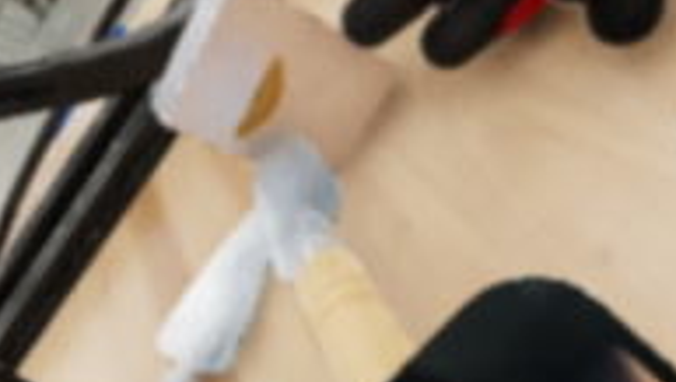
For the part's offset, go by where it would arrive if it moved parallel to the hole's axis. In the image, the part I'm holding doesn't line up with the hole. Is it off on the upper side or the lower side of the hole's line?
lower
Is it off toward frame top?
No
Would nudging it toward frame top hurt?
No
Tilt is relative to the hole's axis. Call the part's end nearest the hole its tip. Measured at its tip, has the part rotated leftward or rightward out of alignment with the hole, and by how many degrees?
Rightward, 4.0°
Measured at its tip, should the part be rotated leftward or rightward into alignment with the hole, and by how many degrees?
Leftward, 4.0°
